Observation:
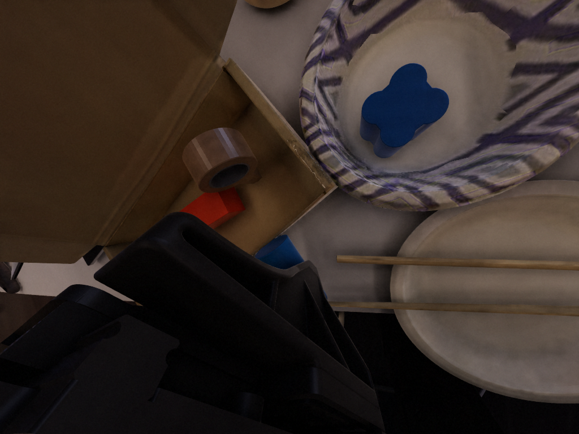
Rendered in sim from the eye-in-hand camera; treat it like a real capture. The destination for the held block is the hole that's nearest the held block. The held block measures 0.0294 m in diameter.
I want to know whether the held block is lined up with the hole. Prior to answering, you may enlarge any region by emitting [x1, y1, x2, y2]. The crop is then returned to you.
[150, 150, 310, 310]
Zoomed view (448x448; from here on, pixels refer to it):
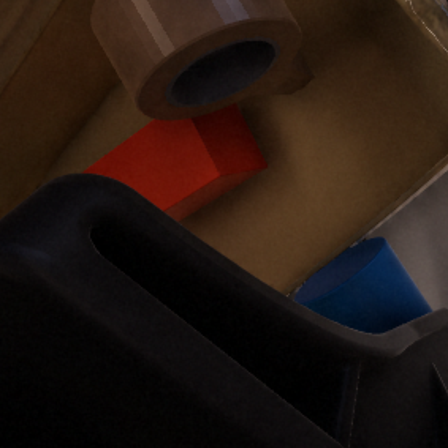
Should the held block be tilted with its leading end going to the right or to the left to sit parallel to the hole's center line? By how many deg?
4 degrees right
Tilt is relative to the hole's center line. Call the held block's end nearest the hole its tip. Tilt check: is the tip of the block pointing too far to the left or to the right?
left
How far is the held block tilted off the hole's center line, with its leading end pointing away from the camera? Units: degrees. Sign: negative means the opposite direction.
-11
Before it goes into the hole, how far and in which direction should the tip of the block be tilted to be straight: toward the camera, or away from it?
11° away from the camera
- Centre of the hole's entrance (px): (225, 74)
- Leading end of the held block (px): (339, 268)
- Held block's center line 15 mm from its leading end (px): (369, 312)
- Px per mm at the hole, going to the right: 3.7
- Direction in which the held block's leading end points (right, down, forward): [-0.54, -0.83, -0.16]
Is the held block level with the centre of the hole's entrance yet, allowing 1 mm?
No
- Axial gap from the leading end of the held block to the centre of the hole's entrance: 61.5 mm
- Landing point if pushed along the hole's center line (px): (225, 74)
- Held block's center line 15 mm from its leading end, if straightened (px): (367, 316)
